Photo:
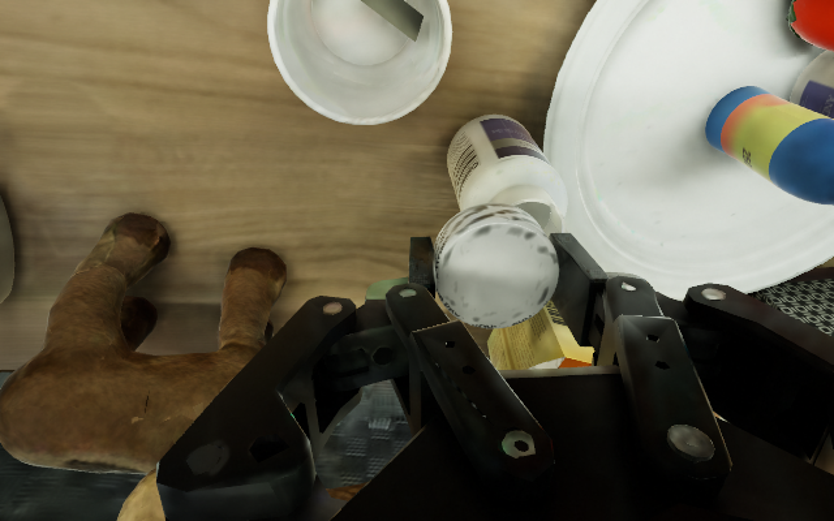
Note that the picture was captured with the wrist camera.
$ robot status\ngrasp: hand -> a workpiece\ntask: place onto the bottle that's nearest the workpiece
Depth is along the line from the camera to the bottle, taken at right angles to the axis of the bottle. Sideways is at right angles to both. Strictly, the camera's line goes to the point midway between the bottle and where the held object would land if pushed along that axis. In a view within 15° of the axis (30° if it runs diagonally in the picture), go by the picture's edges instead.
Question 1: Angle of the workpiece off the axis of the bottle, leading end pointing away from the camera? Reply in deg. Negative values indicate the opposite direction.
9

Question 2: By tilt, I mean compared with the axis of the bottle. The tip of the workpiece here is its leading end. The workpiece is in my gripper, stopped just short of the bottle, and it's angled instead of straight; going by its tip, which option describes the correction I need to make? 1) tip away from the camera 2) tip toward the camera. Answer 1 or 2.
2

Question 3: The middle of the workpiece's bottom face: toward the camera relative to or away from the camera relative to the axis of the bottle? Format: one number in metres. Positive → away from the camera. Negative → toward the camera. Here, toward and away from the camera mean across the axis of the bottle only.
-0.0166

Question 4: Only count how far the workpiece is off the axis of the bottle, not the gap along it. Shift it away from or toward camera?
Away
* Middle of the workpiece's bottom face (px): (489, 254)
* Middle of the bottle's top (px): (526, 233)
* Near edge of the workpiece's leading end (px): (467, 205)
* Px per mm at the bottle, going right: 2.6
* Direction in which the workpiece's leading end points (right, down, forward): [-0.02, -0.43, 0.90]
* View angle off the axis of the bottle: 34 deg
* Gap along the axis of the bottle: 0.0272 m
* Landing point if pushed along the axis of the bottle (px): (476, 216)
